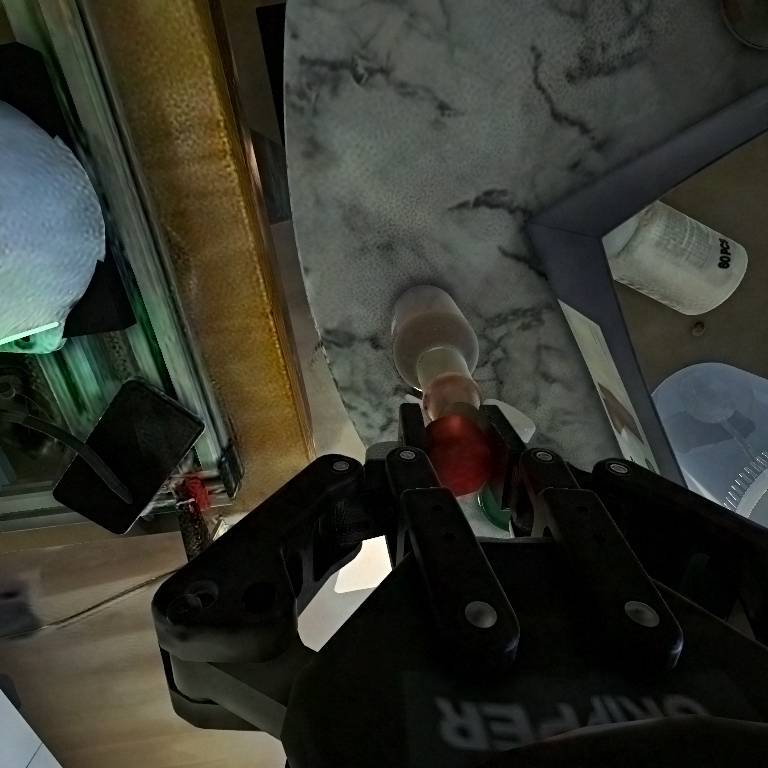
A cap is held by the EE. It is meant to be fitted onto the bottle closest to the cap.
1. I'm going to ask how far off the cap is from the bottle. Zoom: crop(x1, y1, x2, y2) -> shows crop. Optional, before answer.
crop(360, 340, 510, 490)
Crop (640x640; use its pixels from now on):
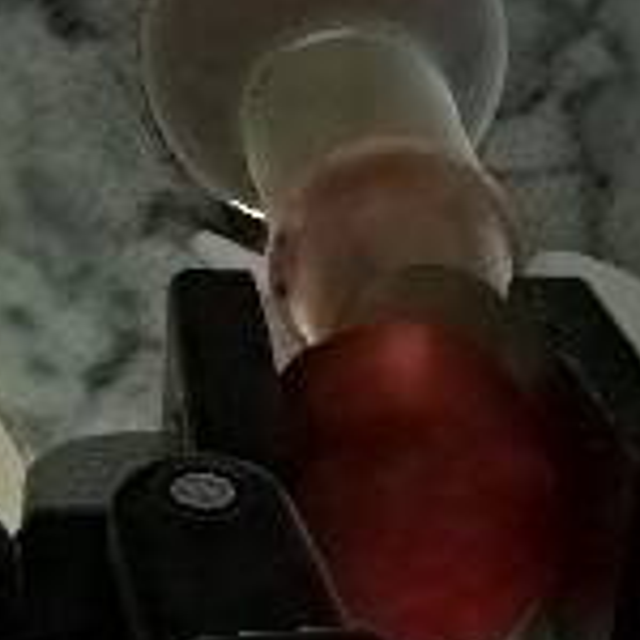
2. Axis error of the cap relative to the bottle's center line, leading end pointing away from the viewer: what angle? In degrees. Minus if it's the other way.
-4
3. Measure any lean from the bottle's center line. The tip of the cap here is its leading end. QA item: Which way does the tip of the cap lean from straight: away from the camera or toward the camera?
The tip leans 4° toward the camera.
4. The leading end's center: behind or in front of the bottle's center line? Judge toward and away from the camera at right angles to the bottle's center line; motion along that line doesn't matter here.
in front
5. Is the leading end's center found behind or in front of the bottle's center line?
in front
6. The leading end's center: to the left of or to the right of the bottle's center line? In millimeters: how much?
5.7 mm left
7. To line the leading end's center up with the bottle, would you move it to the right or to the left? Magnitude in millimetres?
5.7 mm right
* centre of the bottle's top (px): [423, 352]
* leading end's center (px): [385, 447]
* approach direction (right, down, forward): [0.00, -0.38, 0.92]
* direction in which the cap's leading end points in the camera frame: [-0.02, -0.44, 0.90]
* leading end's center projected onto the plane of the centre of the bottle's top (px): [358, 347]
